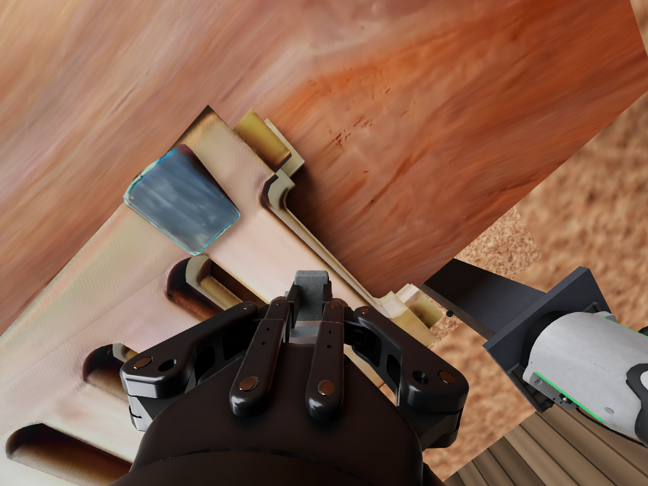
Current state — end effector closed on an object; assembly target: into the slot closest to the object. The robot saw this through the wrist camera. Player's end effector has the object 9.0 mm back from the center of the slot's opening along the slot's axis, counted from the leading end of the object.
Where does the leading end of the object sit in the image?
(310, 317)
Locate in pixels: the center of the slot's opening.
(307, 331)
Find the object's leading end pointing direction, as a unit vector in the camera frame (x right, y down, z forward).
[-0.03, 0.97, 0.23]
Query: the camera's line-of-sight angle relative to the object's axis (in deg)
55
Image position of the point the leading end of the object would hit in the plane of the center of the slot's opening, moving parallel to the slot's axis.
(310, 326)
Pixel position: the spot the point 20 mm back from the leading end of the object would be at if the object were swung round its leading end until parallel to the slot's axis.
(311, 296)
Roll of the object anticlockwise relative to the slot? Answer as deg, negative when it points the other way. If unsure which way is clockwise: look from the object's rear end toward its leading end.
-1
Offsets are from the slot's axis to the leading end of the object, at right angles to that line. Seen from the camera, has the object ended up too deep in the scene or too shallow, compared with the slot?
Too deep
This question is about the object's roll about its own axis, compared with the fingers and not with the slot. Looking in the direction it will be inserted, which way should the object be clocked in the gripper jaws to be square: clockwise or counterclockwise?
Clockwise
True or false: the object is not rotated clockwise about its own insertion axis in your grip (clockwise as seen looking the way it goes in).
True
